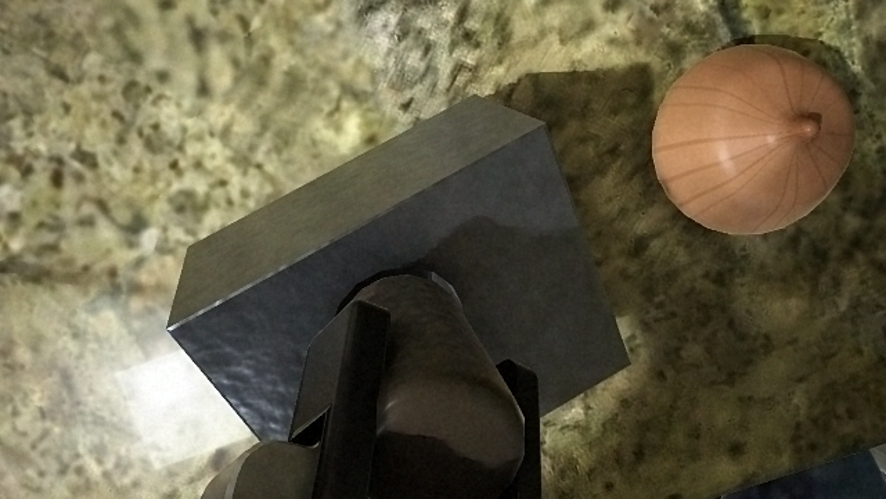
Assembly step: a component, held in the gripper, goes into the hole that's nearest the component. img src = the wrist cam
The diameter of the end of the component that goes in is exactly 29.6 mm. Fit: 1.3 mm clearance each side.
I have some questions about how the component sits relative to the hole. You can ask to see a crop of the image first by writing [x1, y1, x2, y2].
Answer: [220, 99, 620, 499]
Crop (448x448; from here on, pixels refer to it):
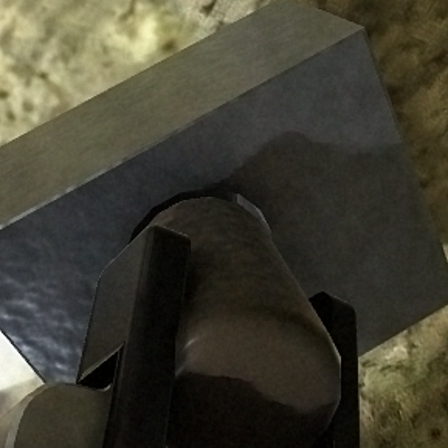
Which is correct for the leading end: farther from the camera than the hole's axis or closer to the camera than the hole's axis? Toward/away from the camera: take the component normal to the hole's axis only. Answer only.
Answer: Closer
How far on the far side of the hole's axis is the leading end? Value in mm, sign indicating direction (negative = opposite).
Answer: -2
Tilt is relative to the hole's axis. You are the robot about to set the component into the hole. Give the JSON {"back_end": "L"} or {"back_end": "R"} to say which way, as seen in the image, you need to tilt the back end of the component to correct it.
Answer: {"back_end": "R"}
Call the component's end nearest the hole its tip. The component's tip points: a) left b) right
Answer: b
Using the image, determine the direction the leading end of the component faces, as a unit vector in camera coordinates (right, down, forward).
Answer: [-0.24, -0.34, 0.91]
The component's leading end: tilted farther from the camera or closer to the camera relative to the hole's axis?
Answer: Farther
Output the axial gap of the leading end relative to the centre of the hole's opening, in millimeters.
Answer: 2 mm
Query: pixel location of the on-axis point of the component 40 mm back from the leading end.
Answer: (243, 373)
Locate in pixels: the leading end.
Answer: (199, 255)
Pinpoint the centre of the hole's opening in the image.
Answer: (201, 257)
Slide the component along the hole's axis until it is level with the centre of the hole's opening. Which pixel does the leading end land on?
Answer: (197, 251)
